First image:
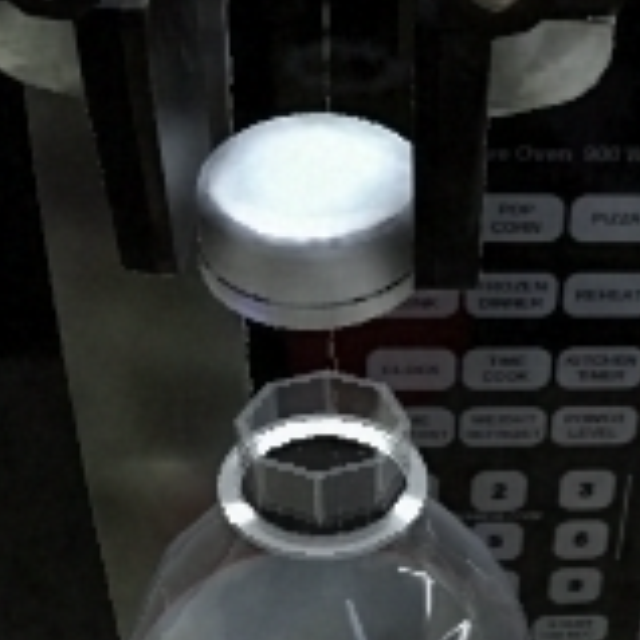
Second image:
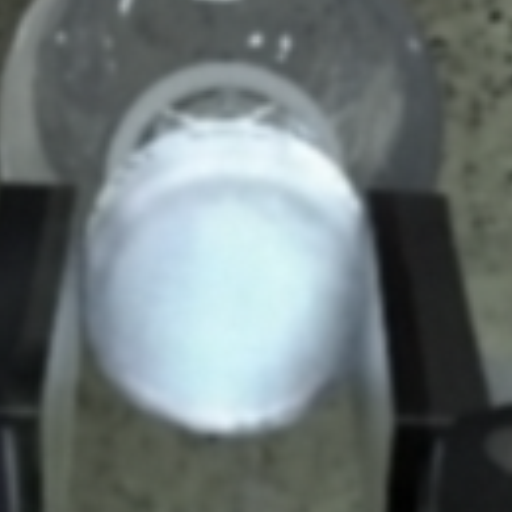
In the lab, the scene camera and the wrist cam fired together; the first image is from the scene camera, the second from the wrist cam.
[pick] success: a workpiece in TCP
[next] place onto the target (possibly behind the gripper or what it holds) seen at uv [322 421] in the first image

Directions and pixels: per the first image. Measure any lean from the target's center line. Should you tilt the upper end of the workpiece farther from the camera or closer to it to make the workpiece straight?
farther
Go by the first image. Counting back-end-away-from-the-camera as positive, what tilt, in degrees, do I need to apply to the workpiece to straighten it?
8.1 degrees
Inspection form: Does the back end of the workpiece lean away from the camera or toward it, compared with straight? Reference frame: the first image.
The back end leans 8.1° toward the camera.
